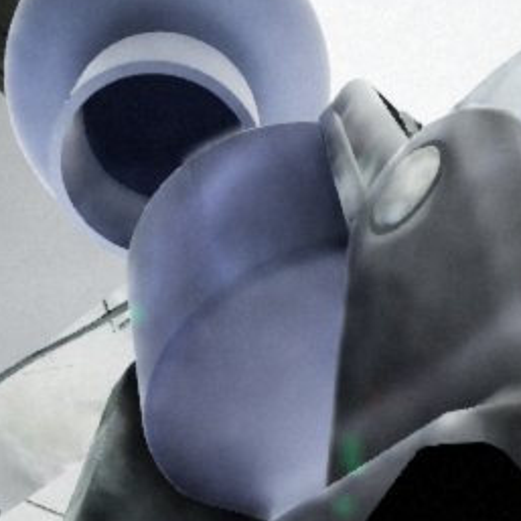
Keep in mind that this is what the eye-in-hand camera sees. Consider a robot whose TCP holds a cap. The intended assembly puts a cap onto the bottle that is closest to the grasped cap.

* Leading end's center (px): (281, 264)
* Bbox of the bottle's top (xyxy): [48, 59, 266, 265]
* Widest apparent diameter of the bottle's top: 220 px
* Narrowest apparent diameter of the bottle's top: 201 px
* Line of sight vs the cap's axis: 37.6 deg
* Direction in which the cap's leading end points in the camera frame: [-0.21, -0.60, 0.77]
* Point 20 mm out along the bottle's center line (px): (149, 222)
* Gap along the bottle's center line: 0.0285 m
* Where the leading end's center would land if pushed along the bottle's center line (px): (267, 183)
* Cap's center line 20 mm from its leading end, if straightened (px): (296, 349)
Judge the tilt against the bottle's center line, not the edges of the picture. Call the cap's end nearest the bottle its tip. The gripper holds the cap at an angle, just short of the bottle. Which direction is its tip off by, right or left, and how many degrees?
Left, 9.3 degrees
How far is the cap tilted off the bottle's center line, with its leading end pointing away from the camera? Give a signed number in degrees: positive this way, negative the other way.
-5.7
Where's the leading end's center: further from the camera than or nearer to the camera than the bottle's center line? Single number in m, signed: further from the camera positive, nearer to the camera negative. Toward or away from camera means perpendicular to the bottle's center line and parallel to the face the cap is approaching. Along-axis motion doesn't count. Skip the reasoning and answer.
0.0023
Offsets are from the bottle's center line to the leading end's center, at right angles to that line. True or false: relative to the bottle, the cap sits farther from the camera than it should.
True
